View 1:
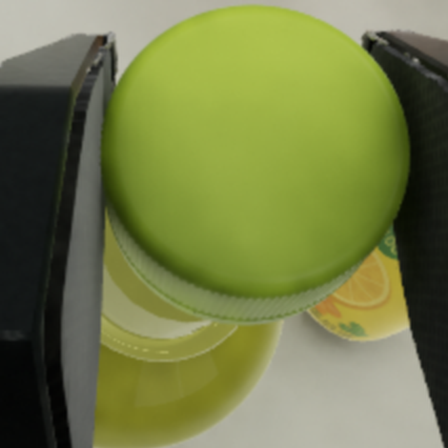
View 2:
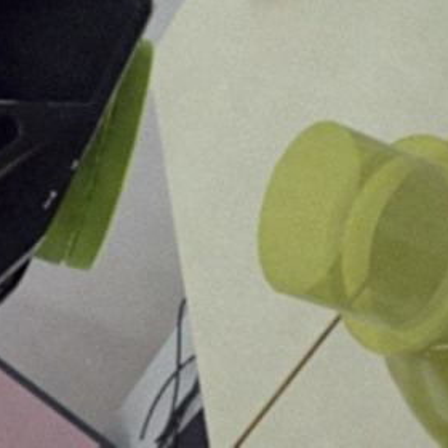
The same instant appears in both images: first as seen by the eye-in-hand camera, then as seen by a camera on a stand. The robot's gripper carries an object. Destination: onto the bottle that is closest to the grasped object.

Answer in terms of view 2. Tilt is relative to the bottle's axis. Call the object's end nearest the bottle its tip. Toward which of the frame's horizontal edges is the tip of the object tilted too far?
Toward the top edge
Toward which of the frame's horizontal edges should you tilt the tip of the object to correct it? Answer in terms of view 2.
Toward the bottom edge
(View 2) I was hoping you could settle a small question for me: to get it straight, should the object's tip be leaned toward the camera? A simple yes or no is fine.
No
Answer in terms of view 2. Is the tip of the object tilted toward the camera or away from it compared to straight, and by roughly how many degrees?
Toward the camera, 12°
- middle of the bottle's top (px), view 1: [187, 234]
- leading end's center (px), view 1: [243, 192]
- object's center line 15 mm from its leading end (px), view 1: [255, 150]
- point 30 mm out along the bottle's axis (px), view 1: [256, 170]
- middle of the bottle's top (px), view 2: [304, 204]
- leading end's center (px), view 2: [122, 152]
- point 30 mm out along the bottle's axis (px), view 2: [106, 132]
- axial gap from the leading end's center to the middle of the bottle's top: 27.1 mm
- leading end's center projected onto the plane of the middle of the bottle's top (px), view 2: [300, 216]
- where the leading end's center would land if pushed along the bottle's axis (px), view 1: [183, 246]
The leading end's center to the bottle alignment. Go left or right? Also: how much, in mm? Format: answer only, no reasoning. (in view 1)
right, 0.6 mm
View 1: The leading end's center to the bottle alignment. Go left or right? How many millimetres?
right, 0.6 mm
